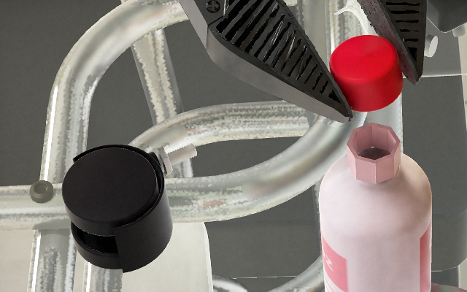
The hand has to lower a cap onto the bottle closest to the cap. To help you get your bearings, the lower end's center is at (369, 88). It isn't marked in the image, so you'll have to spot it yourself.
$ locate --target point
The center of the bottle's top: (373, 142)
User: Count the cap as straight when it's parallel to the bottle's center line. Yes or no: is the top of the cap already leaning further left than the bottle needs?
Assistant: yes

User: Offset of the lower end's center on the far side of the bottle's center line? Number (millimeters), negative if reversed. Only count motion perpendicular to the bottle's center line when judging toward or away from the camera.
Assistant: 2.3

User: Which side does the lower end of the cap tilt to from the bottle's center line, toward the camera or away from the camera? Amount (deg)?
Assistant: toward, 3 degrees

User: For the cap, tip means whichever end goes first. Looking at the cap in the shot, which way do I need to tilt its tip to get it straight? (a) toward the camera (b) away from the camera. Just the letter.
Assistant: b

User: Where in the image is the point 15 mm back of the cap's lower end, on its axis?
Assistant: (362, 57)

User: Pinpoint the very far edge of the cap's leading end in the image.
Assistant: (368, 64)

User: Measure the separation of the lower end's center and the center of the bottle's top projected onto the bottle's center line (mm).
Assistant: 26.0 mm

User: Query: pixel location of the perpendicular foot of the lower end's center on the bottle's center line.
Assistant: (372, 93)

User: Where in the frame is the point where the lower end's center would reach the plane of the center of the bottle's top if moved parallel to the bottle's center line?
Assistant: (371, 137)
